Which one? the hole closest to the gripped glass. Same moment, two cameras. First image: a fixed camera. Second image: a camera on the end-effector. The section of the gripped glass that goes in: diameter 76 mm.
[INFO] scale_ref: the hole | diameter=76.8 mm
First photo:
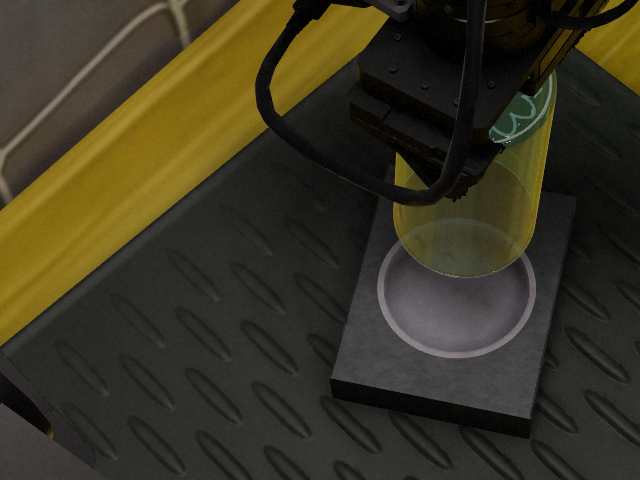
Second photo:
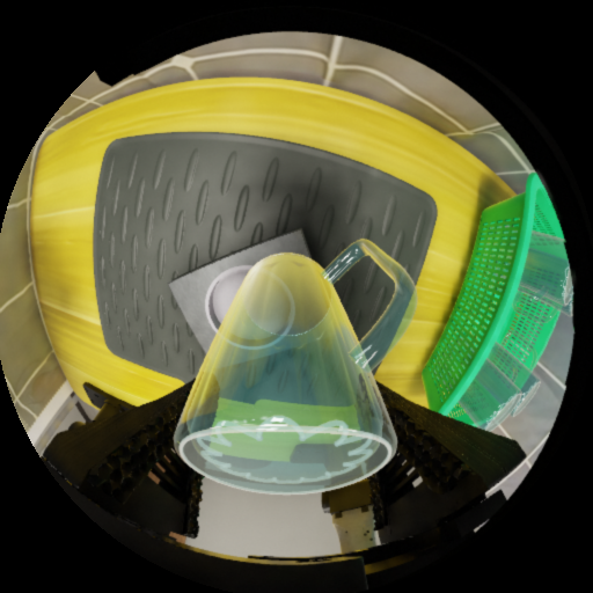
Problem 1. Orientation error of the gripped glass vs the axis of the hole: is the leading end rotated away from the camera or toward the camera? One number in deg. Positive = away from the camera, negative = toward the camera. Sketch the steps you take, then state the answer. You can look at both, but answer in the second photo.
If it were straight, the gripped glass would be seen about 21° from end-on
It's seen about 25° from end-on
Its back end leans 25 - 21 = 4° away from the camera, so its leading end points toward the camera
Answer: -4

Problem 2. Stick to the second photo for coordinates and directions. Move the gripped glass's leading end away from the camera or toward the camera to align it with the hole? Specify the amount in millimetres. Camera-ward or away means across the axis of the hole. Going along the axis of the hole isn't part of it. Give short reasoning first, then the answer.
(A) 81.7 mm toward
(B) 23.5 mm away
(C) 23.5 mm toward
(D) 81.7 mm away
The second photo: leading end at (287, 298), hole at (248, 311)
The first photo: leading end at (464, 214), hole at (456, 286)
Let g be the gap along the axis, d the offset away from the second photo's camera, and s the offset to the right in the second photo
s ≈ 30.3 mm
In the second photo it looks -20.9 mm out along the axis: 0.44 g + 0.88 d - 0.16 s = -20.9
In the first photo it looks 38.5 mm out along the axis: 0.46 g - 0.61 d + 0.64 s = 38.5
Solving: g = 10.4 mm, d = -23.5 mm
Answer: B
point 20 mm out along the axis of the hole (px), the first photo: (456, 268)
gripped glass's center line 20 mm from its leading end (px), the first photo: (466, 196)
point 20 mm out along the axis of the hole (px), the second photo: (245, 321)
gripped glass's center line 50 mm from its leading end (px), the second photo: (286, 332)
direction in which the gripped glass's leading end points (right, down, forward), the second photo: [-0.03, -0.41, 0.91]
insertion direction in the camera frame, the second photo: [-0.05, -0.35, 0.94]
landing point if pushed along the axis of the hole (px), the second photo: (287, 293)
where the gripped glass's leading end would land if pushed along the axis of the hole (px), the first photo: (464, 224)
